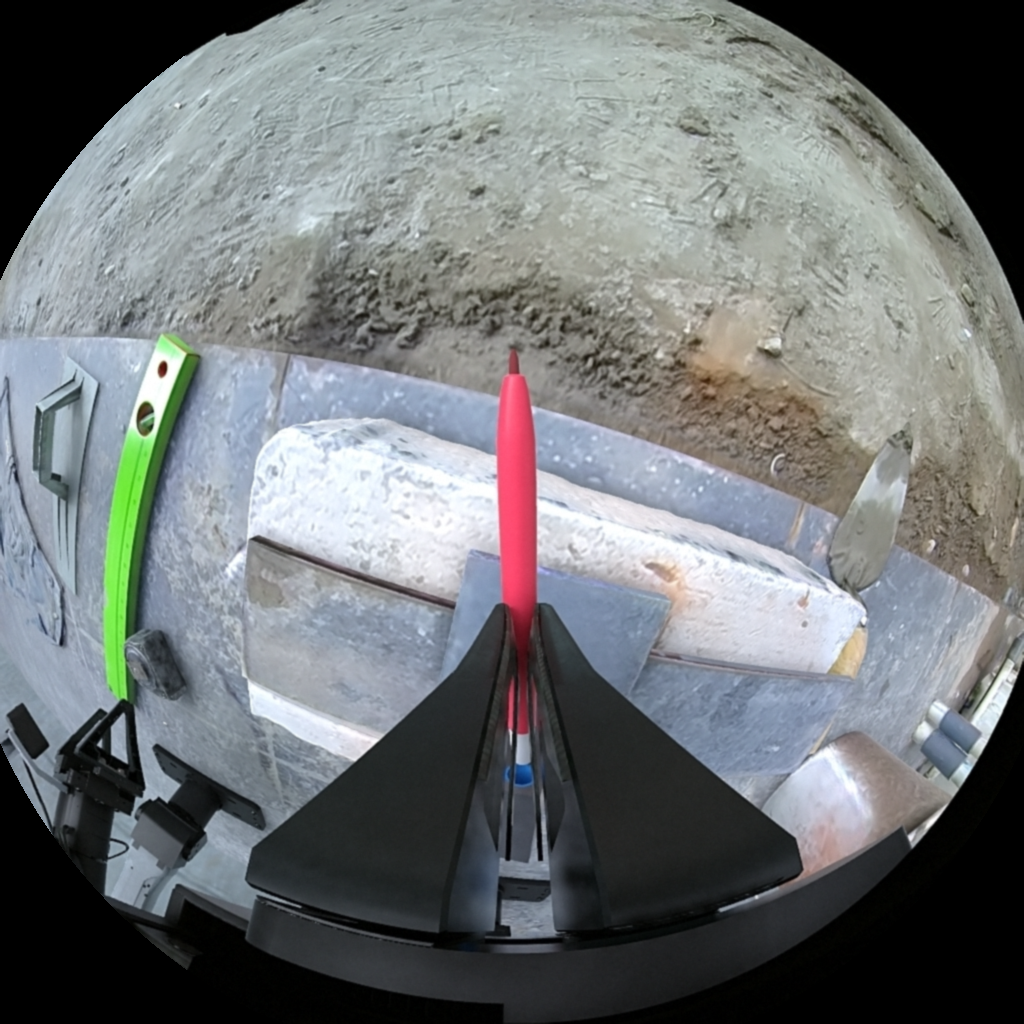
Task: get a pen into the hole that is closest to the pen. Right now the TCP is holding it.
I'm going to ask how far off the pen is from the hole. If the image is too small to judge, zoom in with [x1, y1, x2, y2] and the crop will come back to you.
[450, 680, 570, 800]
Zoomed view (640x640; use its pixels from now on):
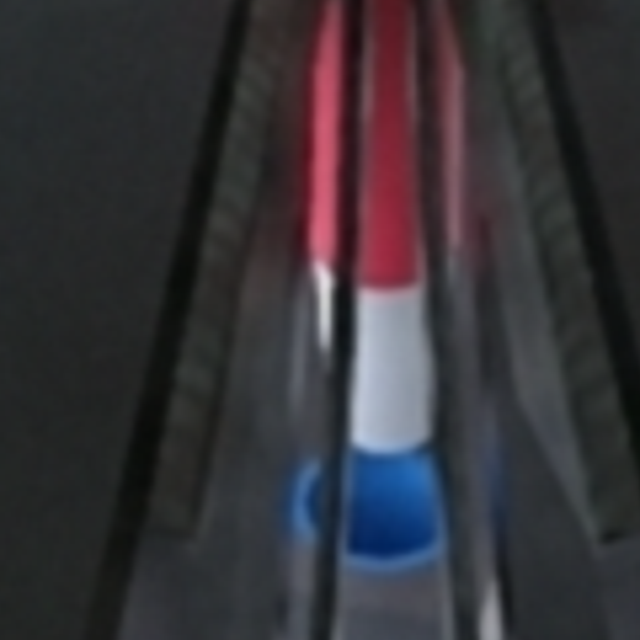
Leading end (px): (387, 414)
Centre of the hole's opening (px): (379, 504)
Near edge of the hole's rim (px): (373, 558)
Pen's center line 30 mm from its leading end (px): (383, 135)
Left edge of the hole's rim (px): (305, 497)
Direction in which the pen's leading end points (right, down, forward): [0.03, 0.94, 0.33]
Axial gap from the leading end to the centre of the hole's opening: 3.2 mm
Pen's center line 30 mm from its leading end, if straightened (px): (417, 92)
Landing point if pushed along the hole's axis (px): (384, 444)

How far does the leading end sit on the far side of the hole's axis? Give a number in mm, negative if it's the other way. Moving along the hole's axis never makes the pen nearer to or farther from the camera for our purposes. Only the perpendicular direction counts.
5.8

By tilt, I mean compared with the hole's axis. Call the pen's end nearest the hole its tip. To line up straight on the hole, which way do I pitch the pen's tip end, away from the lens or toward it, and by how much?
Toward the lens, 8°

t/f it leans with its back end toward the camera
true
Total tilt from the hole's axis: 8°
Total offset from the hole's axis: 5.8 mm
